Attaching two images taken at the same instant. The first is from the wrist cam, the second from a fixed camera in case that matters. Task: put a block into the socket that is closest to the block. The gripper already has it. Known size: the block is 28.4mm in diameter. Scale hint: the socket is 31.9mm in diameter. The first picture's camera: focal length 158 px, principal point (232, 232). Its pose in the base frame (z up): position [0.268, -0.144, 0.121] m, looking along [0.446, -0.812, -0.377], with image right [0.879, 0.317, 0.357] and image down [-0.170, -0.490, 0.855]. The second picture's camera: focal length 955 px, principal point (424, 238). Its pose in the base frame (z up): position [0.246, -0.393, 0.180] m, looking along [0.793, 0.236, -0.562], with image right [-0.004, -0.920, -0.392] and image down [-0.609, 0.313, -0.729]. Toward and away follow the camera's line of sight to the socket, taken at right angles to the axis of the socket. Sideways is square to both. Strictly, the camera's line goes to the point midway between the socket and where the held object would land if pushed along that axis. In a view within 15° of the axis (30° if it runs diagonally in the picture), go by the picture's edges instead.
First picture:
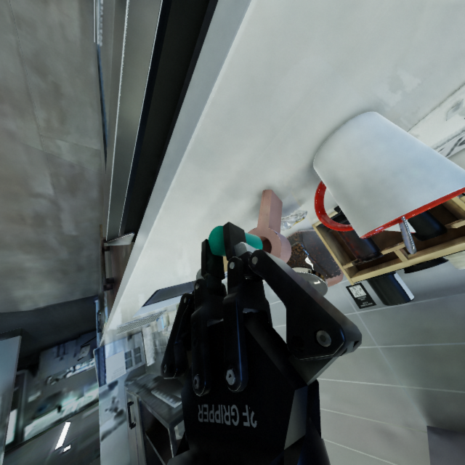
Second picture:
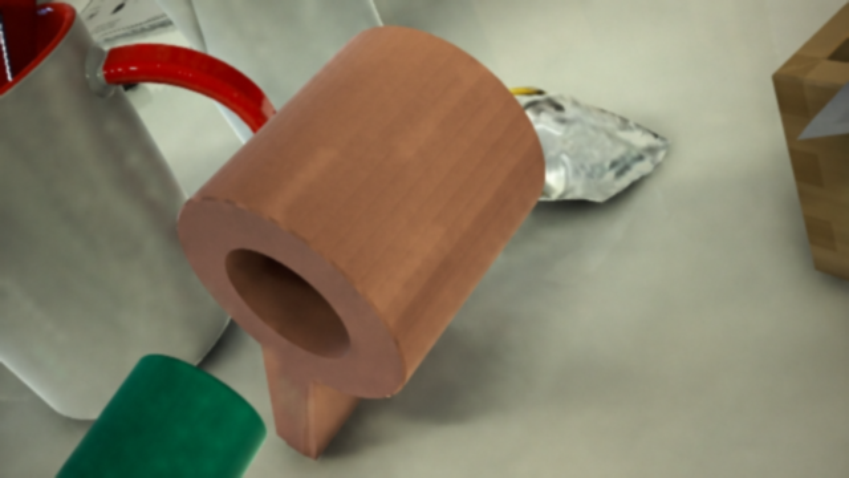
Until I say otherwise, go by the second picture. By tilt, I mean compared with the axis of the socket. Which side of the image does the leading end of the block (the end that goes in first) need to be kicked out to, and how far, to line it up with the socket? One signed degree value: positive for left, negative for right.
-6.8°
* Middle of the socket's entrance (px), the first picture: (260, 247)
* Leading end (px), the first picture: (252, 246)
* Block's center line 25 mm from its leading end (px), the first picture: (240, 244)
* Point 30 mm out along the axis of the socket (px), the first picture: (250, 245)
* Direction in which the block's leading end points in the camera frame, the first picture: [0.62, 0.16, 0.76]
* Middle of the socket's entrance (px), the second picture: (286, 305)
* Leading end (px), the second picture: (205, 396)
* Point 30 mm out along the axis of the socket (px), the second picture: (189, 418)
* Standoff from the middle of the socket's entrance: 25 mm
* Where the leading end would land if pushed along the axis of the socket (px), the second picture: (285, 303)
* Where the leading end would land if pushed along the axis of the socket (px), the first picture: (260, 247)
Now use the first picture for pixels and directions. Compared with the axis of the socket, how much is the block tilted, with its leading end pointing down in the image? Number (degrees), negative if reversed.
0.0
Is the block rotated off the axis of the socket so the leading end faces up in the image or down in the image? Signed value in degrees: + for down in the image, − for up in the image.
0.0
